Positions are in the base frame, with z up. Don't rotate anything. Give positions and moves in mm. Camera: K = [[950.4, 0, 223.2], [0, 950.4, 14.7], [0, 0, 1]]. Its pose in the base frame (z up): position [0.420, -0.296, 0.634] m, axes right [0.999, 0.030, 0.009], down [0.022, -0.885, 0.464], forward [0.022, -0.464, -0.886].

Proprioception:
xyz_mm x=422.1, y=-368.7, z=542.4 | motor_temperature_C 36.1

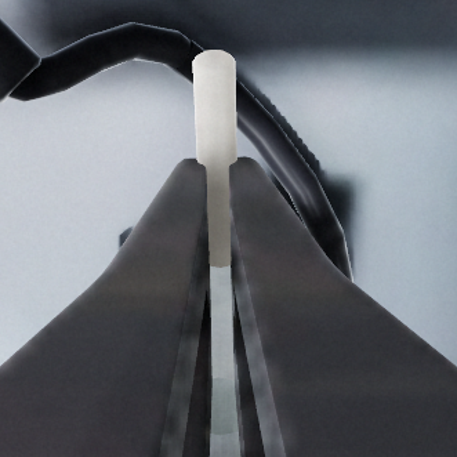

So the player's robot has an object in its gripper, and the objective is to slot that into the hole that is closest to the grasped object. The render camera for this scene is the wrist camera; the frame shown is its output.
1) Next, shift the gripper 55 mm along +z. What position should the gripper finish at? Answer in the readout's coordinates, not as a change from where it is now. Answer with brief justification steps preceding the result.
Now at x=422.1, y=-368.7, z=542.4
Move by x=0.0, y=0.0, z=55.0
x: 422.1 + 0.0 = 422.1
y: -368.7 + 0.0 = -368.7
z: 542.4 + 55.0 = 597.4
So: x=422.1, y=-368.7, z=597.4
